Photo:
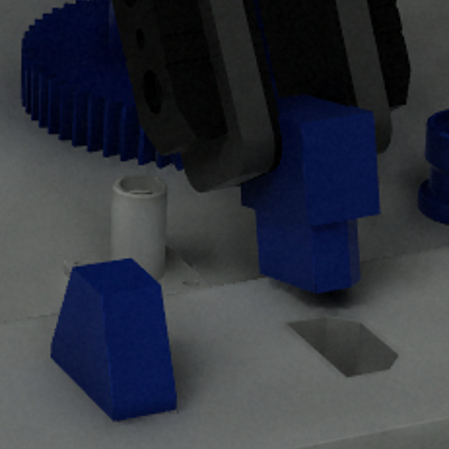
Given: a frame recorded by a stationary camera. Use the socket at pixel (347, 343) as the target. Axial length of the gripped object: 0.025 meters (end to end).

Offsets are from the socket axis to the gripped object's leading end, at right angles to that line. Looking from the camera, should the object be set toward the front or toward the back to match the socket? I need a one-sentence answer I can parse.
It should be set toward the front.
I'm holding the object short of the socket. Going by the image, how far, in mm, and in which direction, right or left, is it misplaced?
5.3 mm, left
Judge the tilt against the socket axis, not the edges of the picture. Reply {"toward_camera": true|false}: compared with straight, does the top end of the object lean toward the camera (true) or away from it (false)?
{"toward_camera": false}
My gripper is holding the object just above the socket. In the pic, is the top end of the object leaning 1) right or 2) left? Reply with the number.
2
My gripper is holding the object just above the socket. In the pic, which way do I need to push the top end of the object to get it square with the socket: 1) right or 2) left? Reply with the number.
1
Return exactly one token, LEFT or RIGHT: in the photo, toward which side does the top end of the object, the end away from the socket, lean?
LEFT
